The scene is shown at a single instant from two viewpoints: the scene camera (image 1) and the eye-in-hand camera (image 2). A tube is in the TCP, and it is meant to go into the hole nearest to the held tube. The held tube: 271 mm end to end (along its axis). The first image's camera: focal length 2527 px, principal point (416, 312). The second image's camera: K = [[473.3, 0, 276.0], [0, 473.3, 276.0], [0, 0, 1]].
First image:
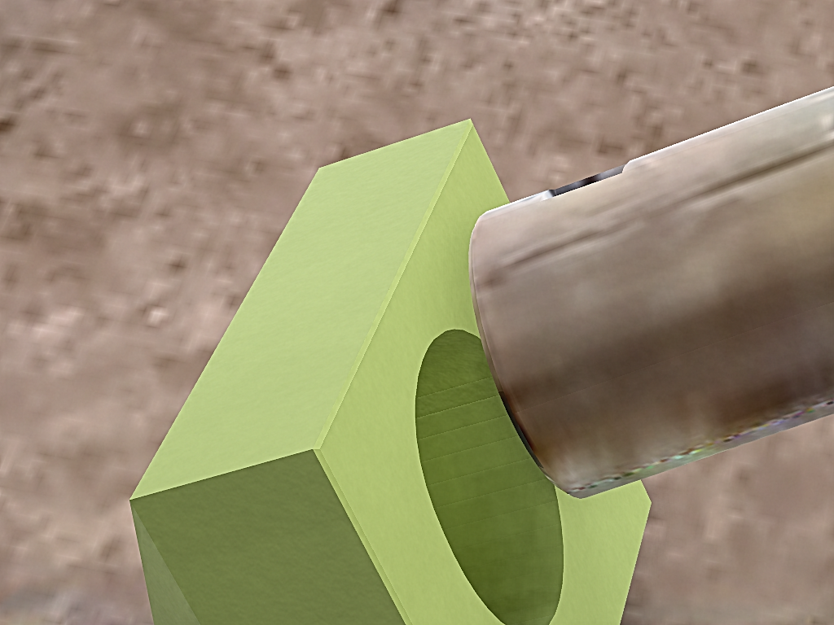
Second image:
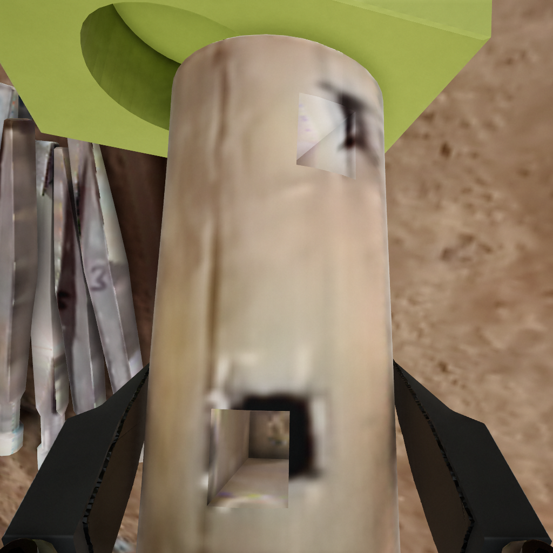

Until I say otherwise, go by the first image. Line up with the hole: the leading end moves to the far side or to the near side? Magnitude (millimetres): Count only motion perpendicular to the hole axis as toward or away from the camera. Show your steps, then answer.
The first image: leading end at (527, 359), hole at (492, 482)
The second image: leading end at (273, 104), hole at (183, 84)
Let g be the gap along the axis, d the offset away from the first image's camera, and s the offset downward in the first image
s ≈ -22.7 mm
In the first image it looks 13.7 mm out along the axis: 0.93 g + 0.38 d + 0.01 s = 13.7
In the second image it looks 27.4 mm across the axis (right is positive): 0.93 d - 0.36 s = 27.4
Solving: g = 6.5 mm, d = 20.7 mm
So: 20.7 mm to the near side

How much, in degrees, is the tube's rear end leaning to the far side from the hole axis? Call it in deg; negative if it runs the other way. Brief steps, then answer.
If it were straight, the tube would be seen about 69° from end-on
It's seen about 75° from end-on
Its rear end leans 75 - 69 = 6° to the far side, so its leading end points to the near side
So: 6

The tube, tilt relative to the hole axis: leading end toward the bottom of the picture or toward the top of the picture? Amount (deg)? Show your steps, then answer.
Leading end at (527, 359)
50 mm back along its center line: (751, 283)
If it were straight, that would be at (750, 296)
The difference has a component of 12.8 px toward the top of the picture
At about 4.91 px/mm, that's 12.8 / 4.91 = 2.6 mm
Its rear end leans asin(2.6 / 50) = 3° that way, so its leading end points toward the bottom of the picture
So: 3° down
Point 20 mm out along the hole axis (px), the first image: (582, 459)
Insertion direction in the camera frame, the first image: [-0.88, 0.26, 0.39]
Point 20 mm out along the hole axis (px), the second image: (172, 140)
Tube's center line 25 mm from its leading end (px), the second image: (272, 180)
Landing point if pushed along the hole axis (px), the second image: (276, 85)
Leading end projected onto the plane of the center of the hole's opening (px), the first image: (499, 367)
